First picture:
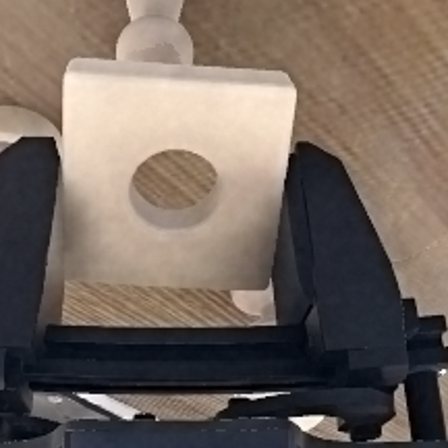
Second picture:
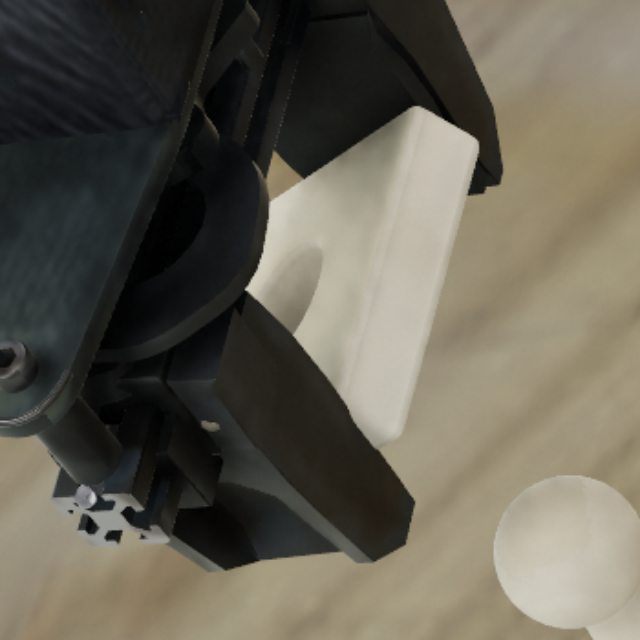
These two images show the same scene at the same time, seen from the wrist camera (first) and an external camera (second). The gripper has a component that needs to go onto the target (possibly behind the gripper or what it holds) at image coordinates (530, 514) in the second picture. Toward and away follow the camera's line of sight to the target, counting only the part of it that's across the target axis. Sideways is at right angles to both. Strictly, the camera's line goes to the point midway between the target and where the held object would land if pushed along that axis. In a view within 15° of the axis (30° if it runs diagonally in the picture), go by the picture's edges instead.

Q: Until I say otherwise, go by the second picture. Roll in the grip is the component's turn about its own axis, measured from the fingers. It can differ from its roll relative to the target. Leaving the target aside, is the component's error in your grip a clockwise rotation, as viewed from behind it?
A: Yes

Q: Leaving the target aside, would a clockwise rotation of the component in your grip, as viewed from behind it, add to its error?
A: Yes

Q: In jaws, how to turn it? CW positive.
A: -3°

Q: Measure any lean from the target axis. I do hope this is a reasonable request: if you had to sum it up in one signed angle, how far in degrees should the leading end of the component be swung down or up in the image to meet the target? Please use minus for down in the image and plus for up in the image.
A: -14°

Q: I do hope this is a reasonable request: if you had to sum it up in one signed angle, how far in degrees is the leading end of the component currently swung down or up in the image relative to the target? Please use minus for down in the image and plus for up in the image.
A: +14°

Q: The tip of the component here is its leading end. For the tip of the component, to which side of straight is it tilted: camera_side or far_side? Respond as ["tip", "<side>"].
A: ["tip", "camera_side"]

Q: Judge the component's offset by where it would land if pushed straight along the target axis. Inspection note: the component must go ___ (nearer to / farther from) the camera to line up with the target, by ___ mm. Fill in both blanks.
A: Nearer to, 6.1 mm
